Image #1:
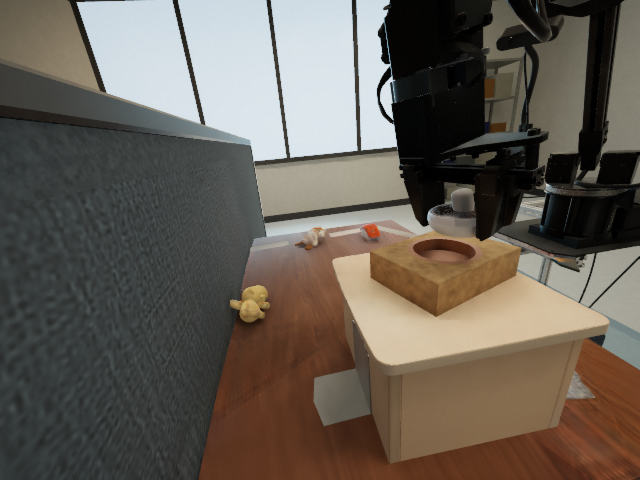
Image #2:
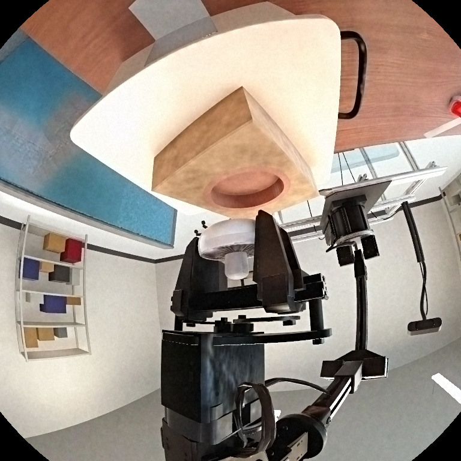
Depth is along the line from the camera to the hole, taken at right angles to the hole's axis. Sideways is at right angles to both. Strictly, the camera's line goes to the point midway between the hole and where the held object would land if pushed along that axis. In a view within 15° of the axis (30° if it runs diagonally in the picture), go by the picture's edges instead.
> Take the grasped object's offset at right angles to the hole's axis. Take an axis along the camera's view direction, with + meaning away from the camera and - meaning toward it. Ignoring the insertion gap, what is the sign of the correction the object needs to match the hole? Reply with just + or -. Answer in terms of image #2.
-

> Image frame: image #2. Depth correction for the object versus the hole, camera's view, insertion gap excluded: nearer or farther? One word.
nearer

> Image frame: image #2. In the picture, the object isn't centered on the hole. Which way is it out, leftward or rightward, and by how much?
Leftward, 12.0 mm

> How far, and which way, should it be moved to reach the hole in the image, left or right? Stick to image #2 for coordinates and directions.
12.0 mm right

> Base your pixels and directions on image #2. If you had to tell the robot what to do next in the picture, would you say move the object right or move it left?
I'd say move it right.
